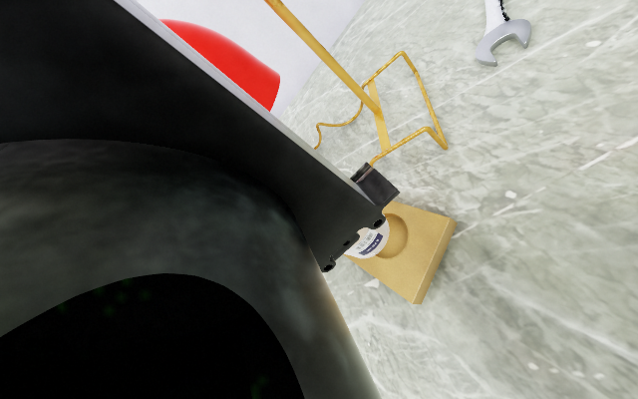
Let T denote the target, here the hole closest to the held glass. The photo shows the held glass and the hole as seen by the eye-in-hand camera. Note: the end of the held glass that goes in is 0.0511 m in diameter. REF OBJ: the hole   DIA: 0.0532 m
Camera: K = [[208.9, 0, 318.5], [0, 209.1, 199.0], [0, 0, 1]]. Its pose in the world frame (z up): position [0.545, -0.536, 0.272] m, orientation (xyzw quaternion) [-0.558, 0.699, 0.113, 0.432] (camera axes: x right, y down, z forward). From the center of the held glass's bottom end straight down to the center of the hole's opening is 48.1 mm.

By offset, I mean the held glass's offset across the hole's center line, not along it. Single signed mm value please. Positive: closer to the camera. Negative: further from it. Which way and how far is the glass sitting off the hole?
11
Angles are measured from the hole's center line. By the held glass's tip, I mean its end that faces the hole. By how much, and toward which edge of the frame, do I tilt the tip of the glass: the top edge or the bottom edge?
8° toward the top edge
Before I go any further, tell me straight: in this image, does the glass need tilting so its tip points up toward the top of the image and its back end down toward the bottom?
Yes
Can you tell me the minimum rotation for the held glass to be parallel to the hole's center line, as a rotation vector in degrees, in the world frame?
[-4, -7, 0]
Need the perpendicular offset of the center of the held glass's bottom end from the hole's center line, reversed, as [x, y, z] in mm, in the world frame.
[11.5, 6.0, 0.0]
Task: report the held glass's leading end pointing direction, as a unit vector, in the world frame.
[-0.13, 0.07, -0.99]
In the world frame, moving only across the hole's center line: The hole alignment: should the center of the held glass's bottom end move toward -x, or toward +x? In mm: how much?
+x, 11 mm
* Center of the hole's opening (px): (385, 235)
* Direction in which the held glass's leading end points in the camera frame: [0.68, 0.45, 0.58]
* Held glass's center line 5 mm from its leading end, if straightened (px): (363, 232)
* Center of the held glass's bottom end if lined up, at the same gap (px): (360, 224)
